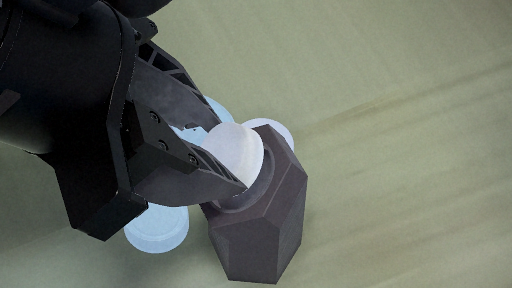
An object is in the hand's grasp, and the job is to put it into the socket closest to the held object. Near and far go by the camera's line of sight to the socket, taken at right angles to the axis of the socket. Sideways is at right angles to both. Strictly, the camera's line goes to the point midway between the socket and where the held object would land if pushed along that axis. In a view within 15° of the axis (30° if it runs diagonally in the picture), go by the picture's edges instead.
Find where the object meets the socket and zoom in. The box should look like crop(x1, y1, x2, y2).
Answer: crop(150, 90, 320, 260)
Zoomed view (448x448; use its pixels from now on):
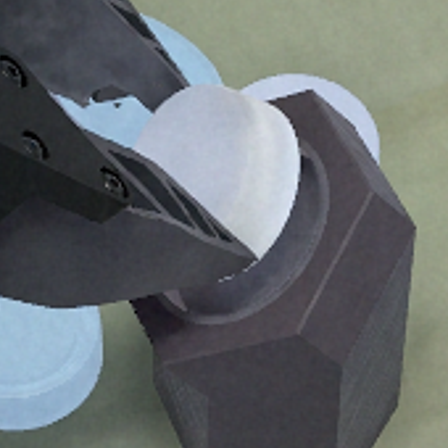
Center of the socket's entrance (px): [235, 224]
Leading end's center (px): [234, 191]
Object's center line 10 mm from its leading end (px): [192, 174]
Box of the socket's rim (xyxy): [152, 134, 321, 316]
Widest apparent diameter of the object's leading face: 188 px
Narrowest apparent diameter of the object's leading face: 119 px
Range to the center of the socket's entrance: 60.1 cm
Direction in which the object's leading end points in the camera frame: [0.71, 0.29, 0.64]
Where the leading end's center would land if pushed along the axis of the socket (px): [250, 203]
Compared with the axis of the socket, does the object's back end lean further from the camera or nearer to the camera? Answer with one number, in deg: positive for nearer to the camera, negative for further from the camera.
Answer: -6
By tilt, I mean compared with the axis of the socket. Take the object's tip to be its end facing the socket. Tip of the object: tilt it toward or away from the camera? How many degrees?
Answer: Away, 6°
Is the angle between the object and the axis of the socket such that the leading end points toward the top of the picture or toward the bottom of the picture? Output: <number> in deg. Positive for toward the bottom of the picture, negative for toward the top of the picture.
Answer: -13
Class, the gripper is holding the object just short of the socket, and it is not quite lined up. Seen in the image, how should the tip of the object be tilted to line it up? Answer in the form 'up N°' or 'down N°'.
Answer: down 13°
